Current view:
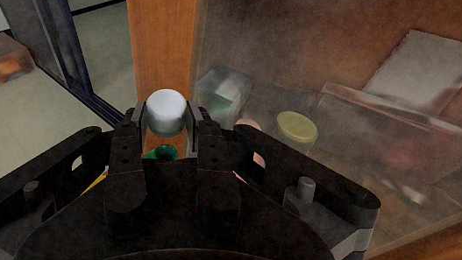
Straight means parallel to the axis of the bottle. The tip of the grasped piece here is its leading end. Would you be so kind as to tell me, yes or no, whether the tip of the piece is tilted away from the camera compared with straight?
Yes
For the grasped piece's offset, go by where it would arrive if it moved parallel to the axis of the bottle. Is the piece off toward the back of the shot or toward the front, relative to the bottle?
Toward the back
